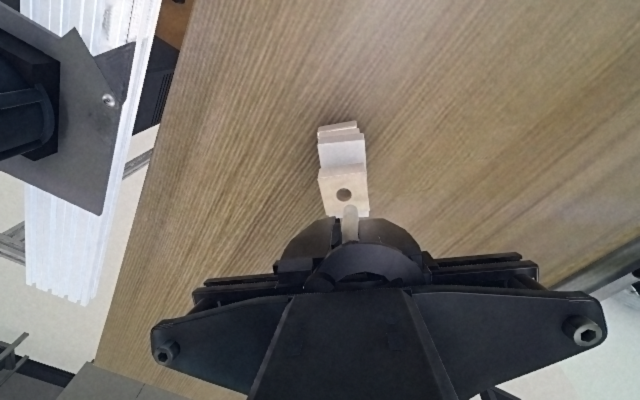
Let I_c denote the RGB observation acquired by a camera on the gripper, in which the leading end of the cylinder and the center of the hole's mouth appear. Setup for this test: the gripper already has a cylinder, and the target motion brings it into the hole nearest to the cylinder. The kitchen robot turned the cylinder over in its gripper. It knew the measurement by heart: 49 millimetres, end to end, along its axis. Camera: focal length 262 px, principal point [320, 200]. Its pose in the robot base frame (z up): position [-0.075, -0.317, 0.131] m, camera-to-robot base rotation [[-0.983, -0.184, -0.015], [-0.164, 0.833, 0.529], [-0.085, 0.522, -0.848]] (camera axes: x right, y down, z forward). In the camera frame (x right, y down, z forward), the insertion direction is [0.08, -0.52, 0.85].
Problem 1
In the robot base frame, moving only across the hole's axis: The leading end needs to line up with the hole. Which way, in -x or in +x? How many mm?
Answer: +x, 3.8 mm

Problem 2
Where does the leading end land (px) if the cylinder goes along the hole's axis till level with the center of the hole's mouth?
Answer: [349, 195]

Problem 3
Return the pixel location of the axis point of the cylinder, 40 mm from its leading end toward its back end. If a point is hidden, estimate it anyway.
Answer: [351, 240]

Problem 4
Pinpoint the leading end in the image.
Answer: [350, 211]

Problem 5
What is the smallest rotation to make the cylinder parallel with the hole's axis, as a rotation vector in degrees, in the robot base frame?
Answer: [-15, -3, 0]

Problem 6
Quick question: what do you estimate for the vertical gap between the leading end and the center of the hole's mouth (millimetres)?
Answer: 18.5 mm

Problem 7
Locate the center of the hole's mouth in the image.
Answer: [343, 195]

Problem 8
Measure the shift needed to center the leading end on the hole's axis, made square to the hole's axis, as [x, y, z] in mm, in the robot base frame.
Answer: [3.8, 0.7, 0.0]

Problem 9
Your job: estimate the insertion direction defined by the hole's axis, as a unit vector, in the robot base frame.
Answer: [0.00, 0.00, -1.00]

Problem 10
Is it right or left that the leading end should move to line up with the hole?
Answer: left

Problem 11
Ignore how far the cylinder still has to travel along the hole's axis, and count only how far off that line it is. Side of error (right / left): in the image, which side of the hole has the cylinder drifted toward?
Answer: Right

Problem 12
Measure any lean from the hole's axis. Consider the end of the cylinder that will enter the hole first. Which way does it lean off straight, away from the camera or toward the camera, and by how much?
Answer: Away from the camera, 16°

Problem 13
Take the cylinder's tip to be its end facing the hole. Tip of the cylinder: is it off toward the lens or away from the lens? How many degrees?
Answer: Away from the lens, 16°

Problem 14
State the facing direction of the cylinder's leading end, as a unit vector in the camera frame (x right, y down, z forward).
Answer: [0.10, -0.27, 0.96]

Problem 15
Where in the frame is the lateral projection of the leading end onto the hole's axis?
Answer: [343, 211]

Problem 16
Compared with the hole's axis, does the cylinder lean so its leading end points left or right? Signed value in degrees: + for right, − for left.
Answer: 0
